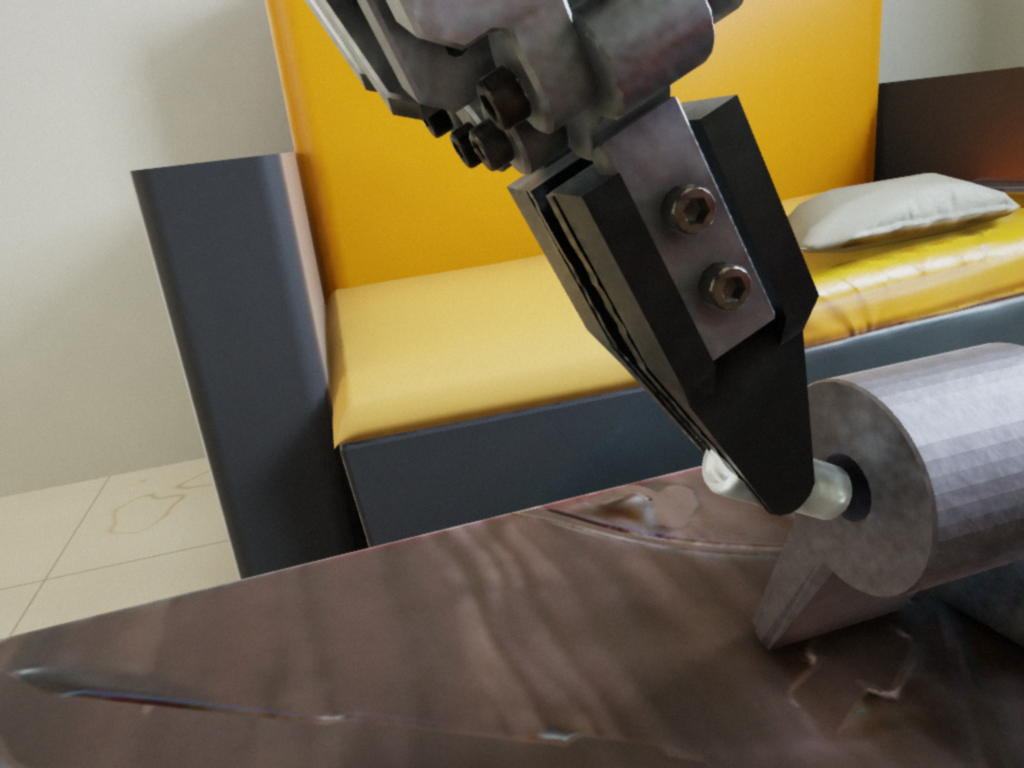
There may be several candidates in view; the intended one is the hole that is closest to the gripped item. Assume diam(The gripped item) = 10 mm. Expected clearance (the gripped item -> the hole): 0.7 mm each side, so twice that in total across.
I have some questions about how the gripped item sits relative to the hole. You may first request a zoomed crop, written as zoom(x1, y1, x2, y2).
zoom(710, 420, 940, 650)
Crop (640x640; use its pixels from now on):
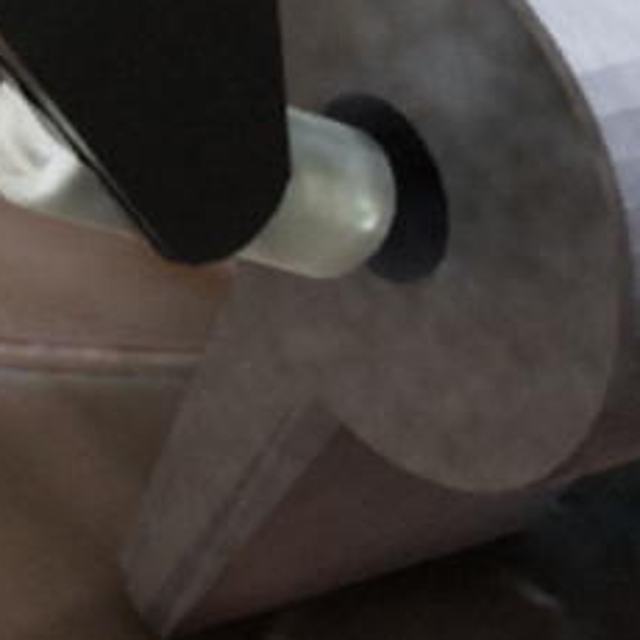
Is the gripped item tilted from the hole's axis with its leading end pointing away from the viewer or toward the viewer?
away
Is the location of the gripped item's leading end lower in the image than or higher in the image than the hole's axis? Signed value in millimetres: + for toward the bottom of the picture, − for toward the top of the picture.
0.4
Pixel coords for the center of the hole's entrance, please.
[378, 188]
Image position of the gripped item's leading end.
[342, 204]
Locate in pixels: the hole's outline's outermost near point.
[439, 172]
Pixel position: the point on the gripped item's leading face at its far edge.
[283, 212]
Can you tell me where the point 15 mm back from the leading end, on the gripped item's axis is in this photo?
[137, 143]
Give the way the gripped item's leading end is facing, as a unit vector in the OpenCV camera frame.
[0.90, 0.27, 0.33]
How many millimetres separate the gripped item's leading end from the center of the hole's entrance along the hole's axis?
2.9 mm
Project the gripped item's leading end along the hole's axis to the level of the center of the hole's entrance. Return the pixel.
[385, 193]
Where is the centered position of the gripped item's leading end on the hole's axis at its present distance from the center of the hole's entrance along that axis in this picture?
[335, 199]
